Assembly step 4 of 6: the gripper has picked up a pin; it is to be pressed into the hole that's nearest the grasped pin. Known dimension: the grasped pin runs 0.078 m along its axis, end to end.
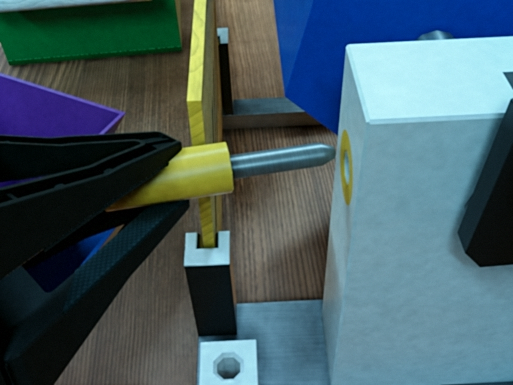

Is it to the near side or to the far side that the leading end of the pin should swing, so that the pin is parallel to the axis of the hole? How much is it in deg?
7° to the near side

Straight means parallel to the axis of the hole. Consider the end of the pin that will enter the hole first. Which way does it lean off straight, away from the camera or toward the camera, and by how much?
Away from the camera, 7°

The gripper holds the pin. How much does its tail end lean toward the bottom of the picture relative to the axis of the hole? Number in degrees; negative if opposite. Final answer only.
5

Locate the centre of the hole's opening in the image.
(346, 167)

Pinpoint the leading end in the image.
(334, 152)

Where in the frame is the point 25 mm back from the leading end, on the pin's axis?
(262, 162)

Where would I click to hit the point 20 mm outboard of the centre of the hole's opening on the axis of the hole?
(287, 170)

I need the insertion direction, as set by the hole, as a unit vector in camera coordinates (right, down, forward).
[1.00, -0.05, 0.01]

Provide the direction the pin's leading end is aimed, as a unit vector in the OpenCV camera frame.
[0.98, -0.15, 0.13]

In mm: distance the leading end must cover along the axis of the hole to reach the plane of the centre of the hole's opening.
4 mm

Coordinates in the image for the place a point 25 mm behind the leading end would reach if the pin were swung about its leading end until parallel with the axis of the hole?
(260, 156)

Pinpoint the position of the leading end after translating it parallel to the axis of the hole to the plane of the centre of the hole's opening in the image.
(345, 151)
